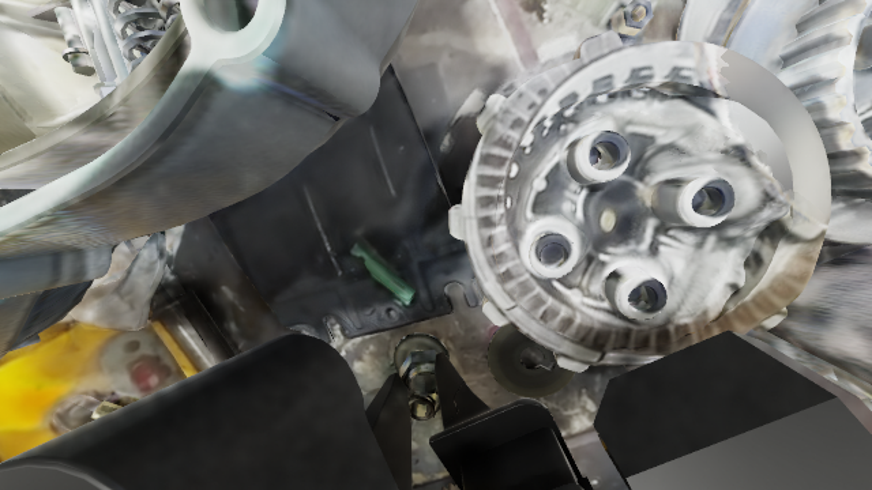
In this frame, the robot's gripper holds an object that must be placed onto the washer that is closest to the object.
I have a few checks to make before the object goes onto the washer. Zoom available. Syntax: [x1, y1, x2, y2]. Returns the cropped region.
[350, 290, 490, 430]
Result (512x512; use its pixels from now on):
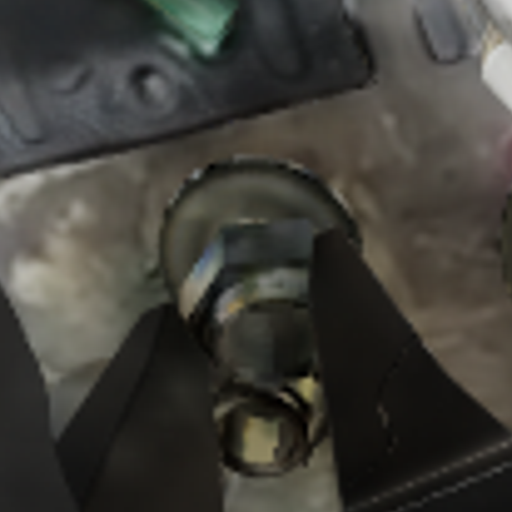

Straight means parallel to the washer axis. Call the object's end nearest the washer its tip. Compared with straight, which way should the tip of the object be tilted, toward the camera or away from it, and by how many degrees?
Away from the camera, 11°

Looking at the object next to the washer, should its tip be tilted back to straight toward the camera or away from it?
Its tip should be tilted back away from the camera.

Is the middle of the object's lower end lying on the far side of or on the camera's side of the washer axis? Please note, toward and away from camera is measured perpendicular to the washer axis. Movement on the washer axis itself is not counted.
camera's side

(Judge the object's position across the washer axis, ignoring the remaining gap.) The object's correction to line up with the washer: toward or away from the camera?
Away

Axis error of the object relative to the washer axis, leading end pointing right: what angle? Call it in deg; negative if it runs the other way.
-16
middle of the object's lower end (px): (268, 280)
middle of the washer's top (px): (258, 259)
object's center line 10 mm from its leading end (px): (273, 340)
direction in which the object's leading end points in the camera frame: [-0.10, -0.42, 0.90]
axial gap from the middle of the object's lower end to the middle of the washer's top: 6 mm
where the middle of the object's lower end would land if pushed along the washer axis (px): (275, 255)
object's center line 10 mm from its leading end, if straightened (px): (255, 323)
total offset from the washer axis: 2 mm
